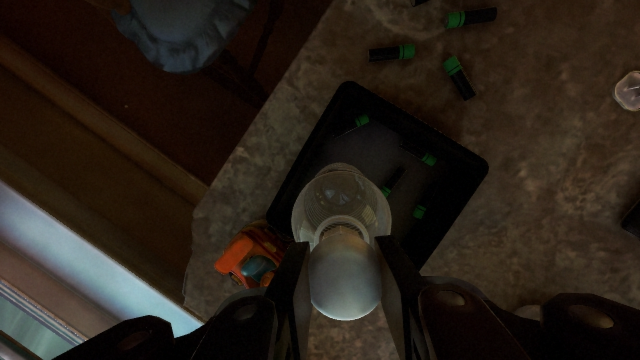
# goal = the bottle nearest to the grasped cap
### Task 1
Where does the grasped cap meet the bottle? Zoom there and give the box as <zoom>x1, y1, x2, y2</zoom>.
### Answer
<zoom>250, 160, 390, 300</zoom>
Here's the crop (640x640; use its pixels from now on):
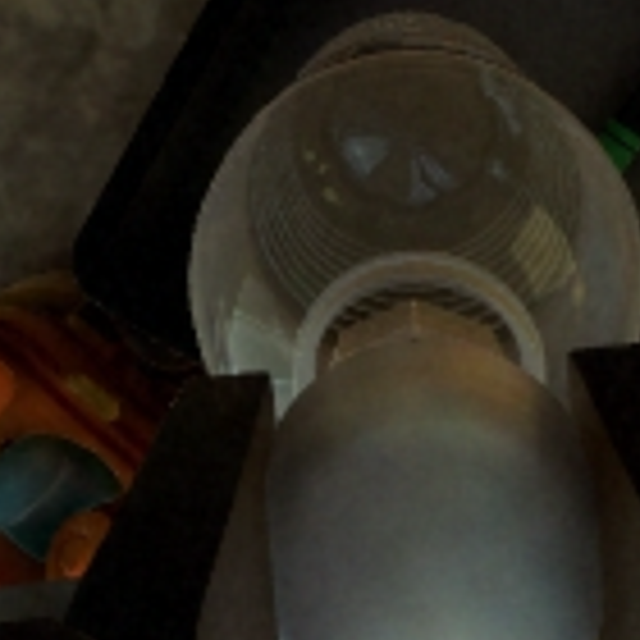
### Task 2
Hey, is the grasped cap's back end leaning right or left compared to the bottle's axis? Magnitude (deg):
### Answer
Right, 1°
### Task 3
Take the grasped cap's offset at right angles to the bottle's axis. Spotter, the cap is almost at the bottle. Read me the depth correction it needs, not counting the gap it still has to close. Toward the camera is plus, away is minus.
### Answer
-3 mm
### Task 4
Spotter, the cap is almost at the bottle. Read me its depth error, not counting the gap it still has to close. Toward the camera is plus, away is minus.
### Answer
+3 mm
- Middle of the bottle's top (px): (420, 429)
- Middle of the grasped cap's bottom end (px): (426, 500)
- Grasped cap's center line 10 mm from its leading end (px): (431, 565)
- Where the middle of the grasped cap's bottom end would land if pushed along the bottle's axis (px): (421, 400)
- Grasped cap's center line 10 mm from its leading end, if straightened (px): (429, 567)
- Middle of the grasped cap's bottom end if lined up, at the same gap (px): (424, 535)
